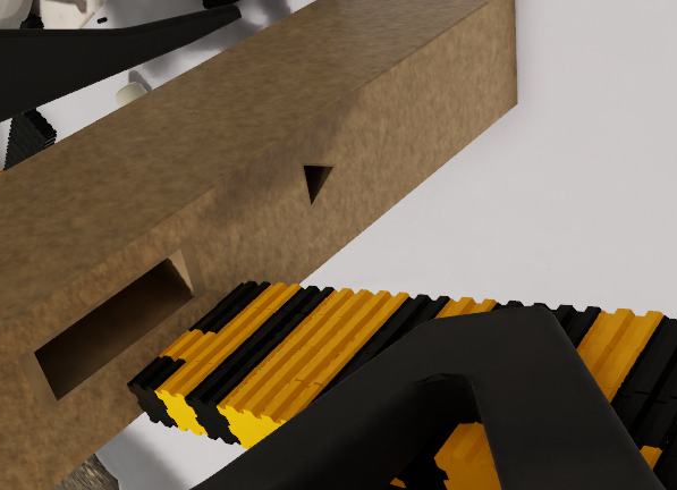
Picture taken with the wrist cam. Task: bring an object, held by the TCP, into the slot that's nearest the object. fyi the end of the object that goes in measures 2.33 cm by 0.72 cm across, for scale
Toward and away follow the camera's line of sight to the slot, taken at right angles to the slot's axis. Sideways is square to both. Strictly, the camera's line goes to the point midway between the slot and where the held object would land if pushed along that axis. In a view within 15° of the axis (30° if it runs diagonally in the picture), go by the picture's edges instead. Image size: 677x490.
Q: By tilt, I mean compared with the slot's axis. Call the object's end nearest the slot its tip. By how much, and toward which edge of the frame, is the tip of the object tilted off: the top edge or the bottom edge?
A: 11° toward the bottom edge
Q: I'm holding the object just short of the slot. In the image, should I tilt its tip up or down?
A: Up
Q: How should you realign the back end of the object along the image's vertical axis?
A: Tilt it down
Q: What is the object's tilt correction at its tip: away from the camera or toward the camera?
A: The tip needs 12° toward the camera.
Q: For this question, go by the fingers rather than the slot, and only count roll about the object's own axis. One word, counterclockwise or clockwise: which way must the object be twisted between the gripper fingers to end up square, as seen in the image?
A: clockwise
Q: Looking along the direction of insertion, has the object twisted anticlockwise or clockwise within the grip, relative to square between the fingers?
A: anticlockwise
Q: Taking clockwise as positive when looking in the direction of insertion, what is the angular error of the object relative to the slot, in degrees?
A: -2°
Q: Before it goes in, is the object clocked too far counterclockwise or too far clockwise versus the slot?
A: counterclockwise
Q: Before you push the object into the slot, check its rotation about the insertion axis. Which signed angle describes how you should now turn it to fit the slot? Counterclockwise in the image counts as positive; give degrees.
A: -2°
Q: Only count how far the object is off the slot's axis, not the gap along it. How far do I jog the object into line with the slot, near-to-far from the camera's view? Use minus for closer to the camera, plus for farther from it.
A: -9 mm
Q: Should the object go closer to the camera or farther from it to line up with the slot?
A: Closer
